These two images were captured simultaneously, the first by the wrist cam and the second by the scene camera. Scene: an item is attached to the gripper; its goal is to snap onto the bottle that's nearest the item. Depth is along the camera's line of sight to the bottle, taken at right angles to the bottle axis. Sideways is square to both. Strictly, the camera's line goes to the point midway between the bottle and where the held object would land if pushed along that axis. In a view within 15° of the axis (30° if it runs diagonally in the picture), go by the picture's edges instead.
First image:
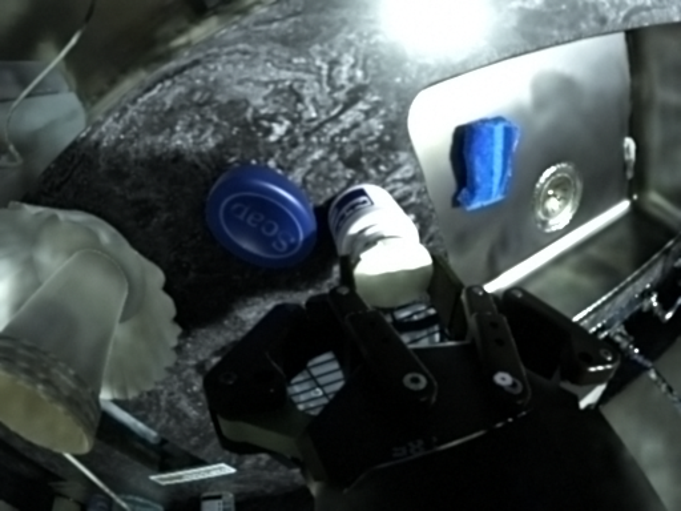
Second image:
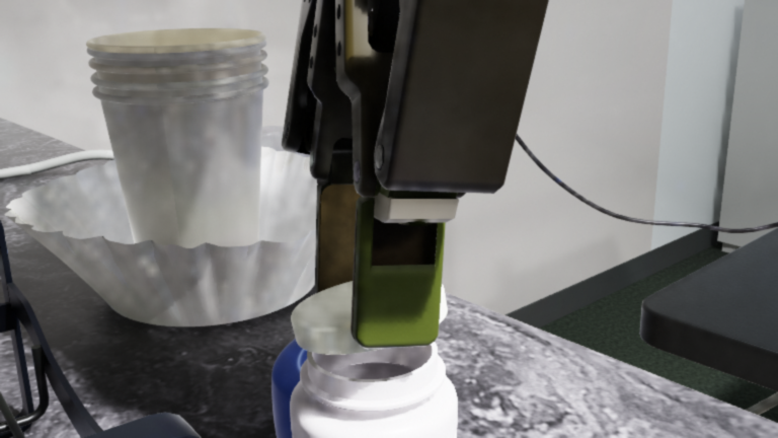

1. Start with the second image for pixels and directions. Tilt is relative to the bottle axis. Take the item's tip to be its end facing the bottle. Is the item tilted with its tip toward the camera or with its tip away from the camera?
It's tilted 6.0° with its tip toward the camera.
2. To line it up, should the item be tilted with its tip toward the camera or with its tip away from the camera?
Tilt it 6.0° with its tip away from the camera.
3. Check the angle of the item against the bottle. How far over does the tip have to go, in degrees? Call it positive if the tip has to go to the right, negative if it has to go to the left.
-9.7°
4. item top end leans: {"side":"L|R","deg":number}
{"side":"L","deg":9.7}
